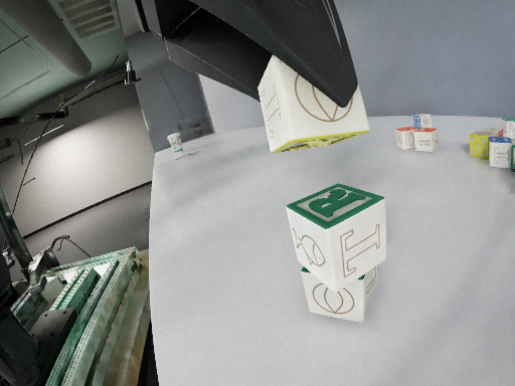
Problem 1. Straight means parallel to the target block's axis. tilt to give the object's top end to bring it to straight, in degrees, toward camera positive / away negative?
+16°

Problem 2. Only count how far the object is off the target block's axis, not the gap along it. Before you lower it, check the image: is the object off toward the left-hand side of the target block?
Yes
